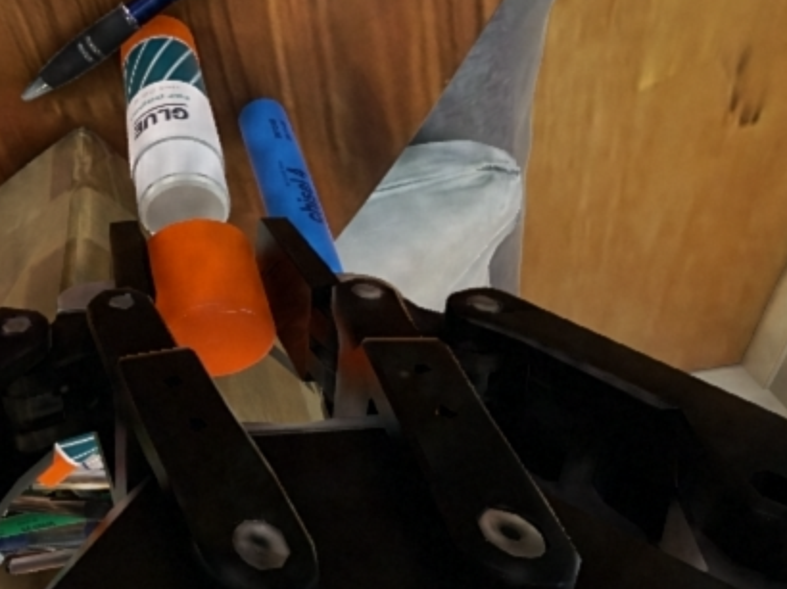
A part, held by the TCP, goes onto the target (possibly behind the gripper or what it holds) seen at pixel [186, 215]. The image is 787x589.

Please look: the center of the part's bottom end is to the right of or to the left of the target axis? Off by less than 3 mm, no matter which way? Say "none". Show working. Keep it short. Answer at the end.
Leading end at (194, 257), target at (186, 215)
Gap along the axis ≈ 17.4 mm
Pushed straight on, it lands at (187, 211)
Its miss has a component of 1.9 px right
Scale that way ≈ 3.8 px/mm
Offset = 1.9 / 3.8 = 0.5 mm
So: none

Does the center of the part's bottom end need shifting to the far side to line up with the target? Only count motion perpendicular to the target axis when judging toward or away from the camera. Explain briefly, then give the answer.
Leading end at (194, 257), target at (186, 215)
Gap along the axis ≈ 17.4 mm
Pushed straight on, it lands at (187, 211)
Its miss has a component of 4.4 px to the near side
Scale that way ≈ 2.89 px/mm
Offset = 4.4 / 2.89 = 1.5 mm
So: yes

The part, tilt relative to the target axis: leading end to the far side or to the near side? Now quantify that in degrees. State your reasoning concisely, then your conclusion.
Leading end at (194, 257)
20 mm back along its center line: (207, 325)
If it were straight, that would be at (204, 320)
The difference has a component of 6.5 px to the far side
At about 3.03 px/mm, that's 6.5 / 3.03 = 2.1 mm
Its rear end leans asin(2.1 / 20) = 6° that way, so its leading end points to the near side
So: near side, 6°

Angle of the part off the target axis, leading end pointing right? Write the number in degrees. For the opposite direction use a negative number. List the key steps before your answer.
Leading end at (194, 257)
20 mm back along its center line: (207, 325)
If it were straight, that would be at (204, 320)
The difference has a component of 2.3 px right
At about 4.55 px/mm, that's 2.3 / 4.55 = 0.5 mm
Its rear end leans asin(0.5 / 20) = 1° that way, so its leading end points left
So: -1

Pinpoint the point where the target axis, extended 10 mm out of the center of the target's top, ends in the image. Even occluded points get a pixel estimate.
(190, 241)

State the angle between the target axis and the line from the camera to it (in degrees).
41°

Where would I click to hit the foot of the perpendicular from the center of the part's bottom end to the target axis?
(193, 261)
